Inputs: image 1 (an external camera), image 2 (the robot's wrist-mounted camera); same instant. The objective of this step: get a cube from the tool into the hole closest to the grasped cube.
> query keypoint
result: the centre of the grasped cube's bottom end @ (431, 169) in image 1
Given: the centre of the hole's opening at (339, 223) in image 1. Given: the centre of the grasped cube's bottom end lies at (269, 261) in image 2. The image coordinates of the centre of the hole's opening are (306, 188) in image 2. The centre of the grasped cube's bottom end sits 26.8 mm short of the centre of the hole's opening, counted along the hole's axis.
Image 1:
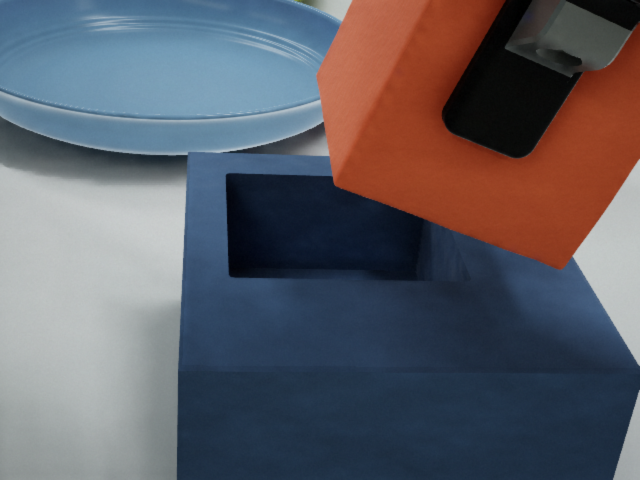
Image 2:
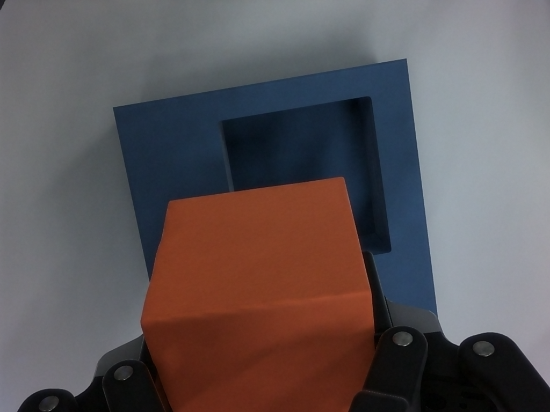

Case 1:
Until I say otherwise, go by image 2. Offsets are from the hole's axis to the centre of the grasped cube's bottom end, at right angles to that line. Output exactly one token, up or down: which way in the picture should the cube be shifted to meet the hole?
up
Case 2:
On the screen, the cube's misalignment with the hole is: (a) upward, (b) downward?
(b) downward
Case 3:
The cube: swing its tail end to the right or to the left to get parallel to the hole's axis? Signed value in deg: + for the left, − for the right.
0
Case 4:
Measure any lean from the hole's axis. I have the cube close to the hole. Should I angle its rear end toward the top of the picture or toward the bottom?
Top
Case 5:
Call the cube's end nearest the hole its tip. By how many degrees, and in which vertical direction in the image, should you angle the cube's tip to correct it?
21° down
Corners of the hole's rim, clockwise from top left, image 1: (225, 172), (429, 179), (472, 281), (228, 277)
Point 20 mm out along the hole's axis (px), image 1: (345, 159)
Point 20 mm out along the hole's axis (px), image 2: (311, 197)
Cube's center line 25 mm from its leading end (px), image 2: (270, 307)
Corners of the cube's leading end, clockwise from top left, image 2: (168, 199), (343, 175), (358, 314), (205, 334)
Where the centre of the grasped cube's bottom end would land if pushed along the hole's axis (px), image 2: (267, 242)
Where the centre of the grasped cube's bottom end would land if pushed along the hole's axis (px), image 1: (417, 258)
